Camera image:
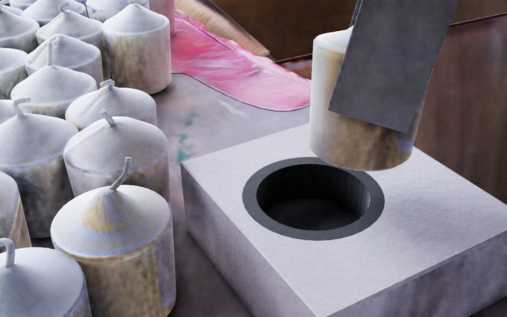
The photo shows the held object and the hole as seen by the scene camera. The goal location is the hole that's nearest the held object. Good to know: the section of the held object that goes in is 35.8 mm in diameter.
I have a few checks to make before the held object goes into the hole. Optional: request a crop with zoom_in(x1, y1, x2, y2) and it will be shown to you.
zoom_in(150, 0, 450, 300)
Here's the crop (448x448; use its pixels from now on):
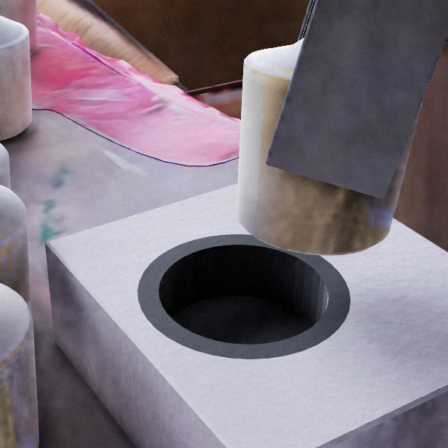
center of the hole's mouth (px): (243, 290)
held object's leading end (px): (310, 227)
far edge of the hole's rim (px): (248, 244)
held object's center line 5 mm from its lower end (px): (313, 207)
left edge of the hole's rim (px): (159, 284)
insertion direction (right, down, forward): [0.02, 0.84, 0.54]
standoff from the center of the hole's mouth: 16 mm
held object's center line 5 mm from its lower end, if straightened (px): (312, 208)
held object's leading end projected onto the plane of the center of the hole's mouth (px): (305, 287)
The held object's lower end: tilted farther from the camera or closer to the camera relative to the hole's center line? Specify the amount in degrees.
10 deg closer
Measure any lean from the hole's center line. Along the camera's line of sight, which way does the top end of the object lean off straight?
Away from the camera
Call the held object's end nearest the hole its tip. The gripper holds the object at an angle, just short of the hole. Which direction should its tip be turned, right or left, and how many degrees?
Right, 2 degrees
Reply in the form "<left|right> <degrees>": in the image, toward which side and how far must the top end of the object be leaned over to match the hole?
left 2
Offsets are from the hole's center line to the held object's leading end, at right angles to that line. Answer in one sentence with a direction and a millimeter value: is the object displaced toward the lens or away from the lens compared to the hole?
It is displaced 3 mm away from the lens.
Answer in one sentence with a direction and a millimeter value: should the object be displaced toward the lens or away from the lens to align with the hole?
It should be displaced 3 mm toward the lens.
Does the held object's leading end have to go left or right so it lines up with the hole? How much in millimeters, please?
15 mm left
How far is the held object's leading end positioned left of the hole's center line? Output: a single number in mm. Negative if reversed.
-15
